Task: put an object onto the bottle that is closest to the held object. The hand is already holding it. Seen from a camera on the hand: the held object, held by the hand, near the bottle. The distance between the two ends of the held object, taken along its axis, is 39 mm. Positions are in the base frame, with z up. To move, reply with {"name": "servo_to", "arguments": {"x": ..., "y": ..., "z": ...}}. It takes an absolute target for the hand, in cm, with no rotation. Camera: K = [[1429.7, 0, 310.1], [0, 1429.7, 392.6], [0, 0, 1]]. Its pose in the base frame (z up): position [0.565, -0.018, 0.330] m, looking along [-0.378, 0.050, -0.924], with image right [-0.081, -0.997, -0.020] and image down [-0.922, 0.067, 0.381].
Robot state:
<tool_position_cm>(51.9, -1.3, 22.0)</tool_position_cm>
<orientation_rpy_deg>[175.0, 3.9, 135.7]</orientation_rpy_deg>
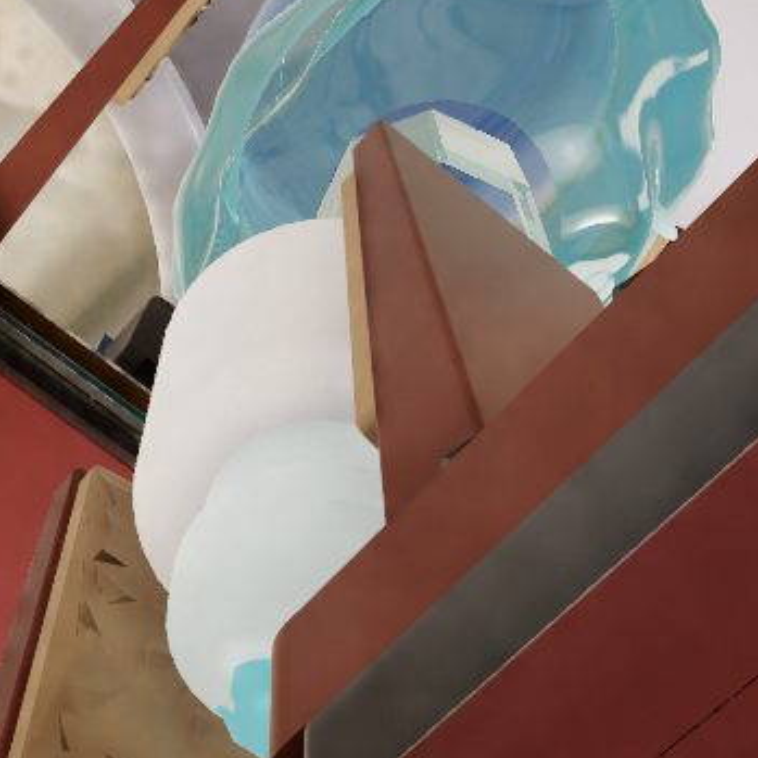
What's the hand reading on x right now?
51.9 cm
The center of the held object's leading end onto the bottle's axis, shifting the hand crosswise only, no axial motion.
{"name": "servo_to", "arguments": {"x": 52.0, "y": -2.4, "z": 22.0}}
